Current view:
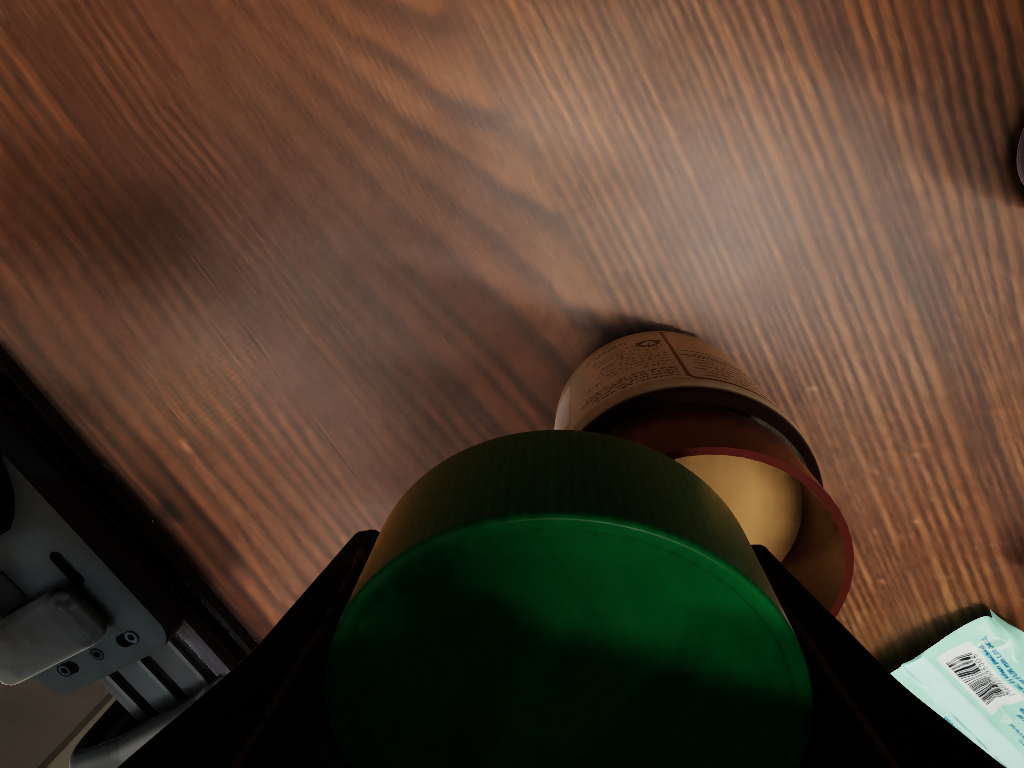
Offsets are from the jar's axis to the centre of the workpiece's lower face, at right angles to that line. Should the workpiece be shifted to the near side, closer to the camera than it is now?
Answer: No
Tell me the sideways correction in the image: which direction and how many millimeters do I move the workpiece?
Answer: Right, 27.8 mm
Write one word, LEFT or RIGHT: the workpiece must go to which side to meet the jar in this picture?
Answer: RIGHT
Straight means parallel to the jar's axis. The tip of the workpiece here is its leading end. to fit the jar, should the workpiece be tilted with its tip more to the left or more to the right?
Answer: right
